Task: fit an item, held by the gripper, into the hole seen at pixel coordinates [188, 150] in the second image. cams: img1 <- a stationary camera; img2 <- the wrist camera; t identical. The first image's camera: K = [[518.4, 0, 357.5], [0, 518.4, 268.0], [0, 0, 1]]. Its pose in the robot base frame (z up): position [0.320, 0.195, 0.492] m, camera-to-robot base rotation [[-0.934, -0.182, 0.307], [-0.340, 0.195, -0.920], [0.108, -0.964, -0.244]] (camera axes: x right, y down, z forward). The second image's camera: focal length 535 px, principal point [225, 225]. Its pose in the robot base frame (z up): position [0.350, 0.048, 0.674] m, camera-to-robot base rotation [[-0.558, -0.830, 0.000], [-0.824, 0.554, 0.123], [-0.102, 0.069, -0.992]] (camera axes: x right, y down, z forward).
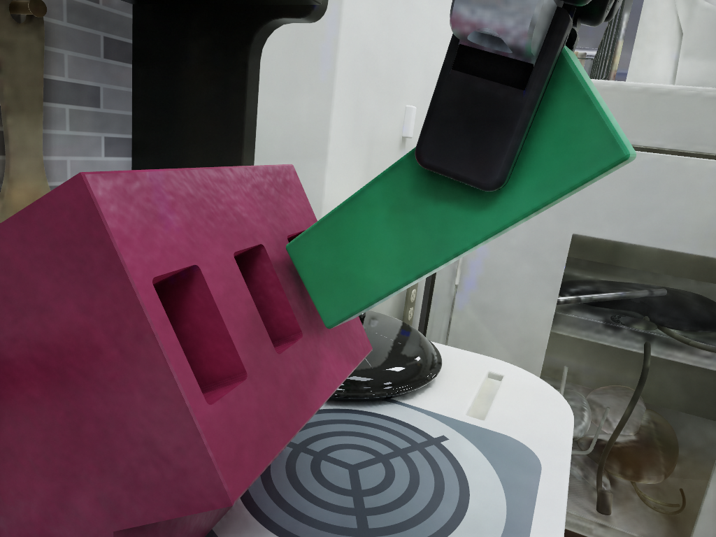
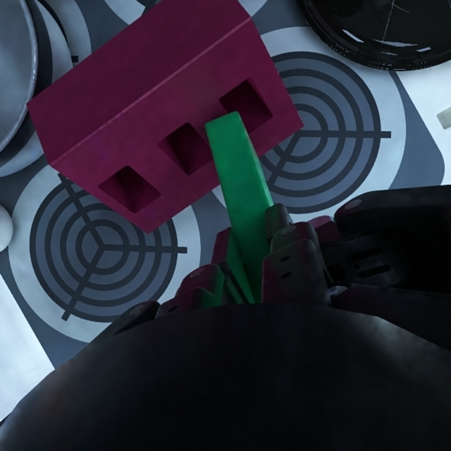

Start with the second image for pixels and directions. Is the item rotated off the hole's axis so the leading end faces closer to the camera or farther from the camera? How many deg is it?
Farther, 9 degrees
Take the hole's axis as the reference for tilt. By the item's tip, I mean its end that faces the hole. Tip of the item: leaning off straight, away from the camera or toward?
Away
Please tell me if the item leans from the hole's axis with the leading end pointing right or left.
Right
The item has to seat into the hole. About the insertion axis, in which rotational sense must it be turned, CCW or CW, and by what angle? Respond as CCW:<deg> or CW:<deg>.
CCW:7
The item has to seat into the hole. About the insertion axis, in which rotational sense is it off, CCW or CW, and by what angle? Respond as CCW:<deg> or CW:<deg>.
CW:7
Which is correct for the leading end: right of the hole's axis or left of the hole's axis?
Right
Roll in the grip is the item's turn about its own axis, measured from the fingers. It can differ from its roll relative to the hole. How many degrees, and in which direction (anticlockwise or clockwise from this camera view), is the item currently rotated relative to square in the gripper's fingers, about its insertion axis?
6°, clockwise
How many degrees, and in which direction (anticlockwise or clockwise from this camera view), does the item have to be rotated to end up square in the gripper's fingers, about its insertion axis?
6°, anticlockwise
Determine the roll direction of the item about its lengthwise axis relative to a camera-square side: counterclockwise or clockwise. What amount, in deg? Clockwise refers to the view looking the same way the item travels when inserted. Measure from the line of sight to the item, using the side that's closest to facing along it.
Counterclockwise, 6 degrees
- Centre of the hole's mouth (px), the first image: [270, 297]
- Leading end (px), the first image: [318, 283]
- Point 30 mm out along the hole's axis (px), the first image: [362, 259]
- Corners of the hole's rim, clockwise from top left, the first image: [232, 252], [263, 243], [303, 336], [277, 355]
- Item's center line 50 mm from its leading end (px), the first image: [449, 198]
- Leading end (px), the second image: [231, 139]
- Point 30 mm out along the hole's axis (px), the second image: [217, 201]
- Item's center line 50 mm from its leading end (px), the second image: [259, 230]
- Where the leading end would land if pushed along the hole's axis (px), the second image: [224, 129]
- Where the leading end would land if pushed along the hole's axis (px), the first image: [302, 290]
